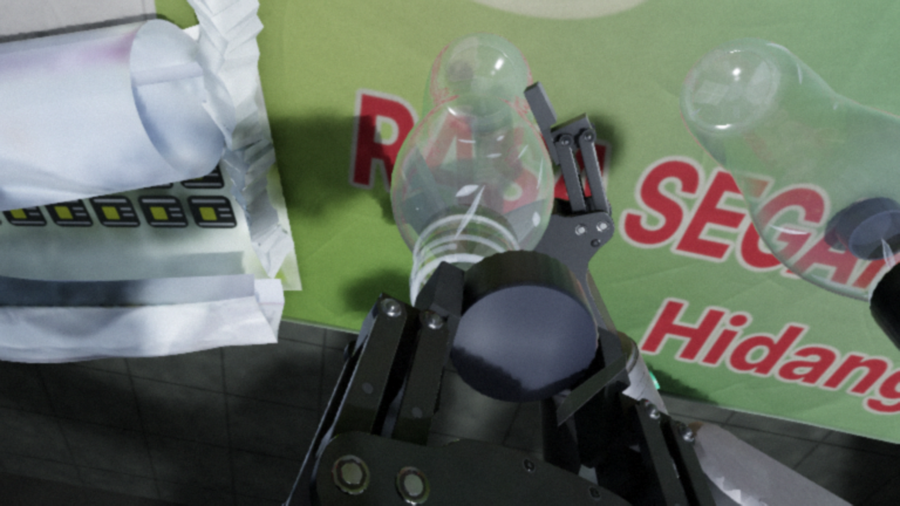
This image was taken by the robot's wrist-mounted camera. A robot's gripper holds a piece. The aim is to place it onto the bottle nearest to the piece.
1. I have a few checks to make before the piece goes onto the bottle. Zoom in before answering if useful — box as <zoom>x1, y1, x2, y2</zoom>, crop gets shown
<zoom>340, 110, 730, 500</zoom>
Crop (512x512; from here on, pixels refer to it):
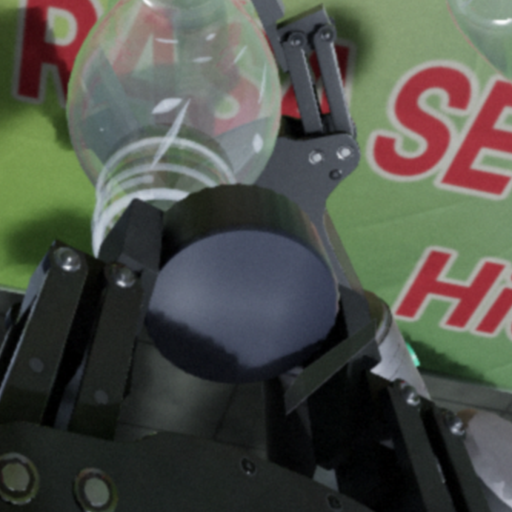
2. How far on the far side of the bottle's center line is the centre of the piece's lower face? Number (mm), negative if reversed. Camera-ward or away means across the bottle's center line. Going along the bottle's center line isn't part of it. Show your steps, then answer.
Leading end at (231, 263), bottle at (162, 250)
Gap along the axis ≈ 5.3 mm
Pushed straight on, it lands at (230, 247)
Its miss has a component of 4.9 px to the near side
Scale that way ≈ 3.29 px/mm
Offset = 4.9 / 3.29 = 1.5 mm
So: -1.5
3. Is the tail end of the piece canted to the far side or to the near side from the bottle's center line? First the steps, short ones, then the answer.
If it were straight, the piece would be seen about 42° from end-on
It's seen about 34° from end-on
Its tail end leans 42 - 34 = 8° to the near side, so its leading end points to the far side
So: Near side
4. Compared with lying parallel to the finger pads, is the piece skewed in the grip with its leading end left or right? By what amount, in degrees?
0°
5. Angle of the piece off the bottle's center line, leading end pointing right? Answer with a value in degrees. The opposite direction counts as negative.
-4
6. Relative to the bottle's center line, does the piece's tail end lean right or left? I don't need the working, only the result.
Right
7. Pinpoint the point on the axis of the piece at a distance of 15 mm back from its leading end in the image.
(239, 303)
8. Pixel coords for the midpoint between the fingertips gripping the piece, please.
(232, 278)
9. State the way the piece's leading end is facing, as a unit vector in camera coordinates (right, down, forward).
[0.00, -0.45, 0.89]
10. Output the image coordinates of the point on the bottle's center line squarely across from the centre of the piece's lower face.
(160, 265)
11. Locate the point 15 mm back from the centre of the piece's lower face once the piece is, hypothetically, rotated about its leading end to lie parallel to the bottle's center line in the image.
(232, 311)
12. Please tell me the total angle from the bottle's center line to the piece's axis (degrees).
10°
